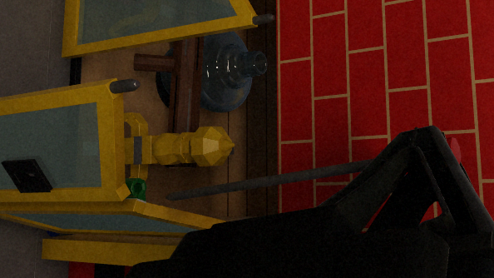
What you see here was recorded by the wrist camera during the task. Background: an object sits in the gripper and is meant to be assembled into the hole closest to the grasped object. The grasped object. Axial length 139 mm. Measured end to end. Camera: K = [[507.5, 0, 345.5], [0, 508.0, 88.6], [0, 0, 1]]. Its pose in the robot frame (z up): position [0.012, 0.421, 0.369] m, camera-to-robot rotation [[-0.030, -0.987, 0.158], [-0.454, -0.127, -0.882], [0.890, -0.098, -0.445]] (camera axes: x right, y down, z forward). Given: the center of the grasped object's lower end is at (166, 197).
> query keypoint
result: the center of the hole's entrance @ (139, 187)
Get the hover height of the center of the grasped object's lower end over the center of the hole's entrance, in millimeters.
16 mm
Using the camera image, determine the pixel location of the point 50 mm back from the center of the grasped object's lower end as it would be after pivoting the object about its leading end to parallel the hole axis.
(254, 197)
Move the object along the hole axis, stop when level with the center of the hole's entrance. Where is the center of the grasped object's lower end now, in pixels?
(142, 197)
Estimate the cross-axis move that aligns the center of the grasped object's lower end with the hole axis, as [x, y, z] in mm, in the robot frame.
[4.7, 2.1, 0.0]
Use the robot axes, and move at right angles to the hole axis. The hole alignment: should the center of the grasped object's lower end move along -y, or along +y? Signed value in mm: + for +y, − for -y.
2
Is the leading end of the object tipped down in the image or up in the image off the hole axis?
down
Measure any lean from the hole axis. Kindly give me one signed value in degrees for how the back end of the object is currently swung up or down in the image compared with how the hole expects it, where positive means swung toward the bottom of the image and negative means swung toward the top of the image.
-6.1°
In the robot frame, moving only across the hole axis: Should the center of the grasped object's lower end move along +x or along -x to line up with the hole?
+x
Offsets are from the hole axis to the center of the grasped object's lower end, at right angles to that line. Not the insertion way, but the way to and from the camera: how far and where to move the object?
2 mm closer to the camera
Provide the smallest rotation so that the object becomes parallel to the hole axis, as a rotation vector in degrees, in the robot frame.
[3, -6, 0]
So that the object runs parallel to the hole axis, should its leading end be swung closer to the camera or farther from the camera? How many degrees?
closer, 3.4°
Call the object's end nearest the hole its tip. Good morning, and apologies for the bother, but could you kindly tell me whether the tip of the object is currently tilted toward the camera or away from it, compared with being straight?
Away
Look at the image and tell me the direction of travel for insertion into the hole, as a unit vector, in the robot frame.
[0.00, 0.00, -1.00]
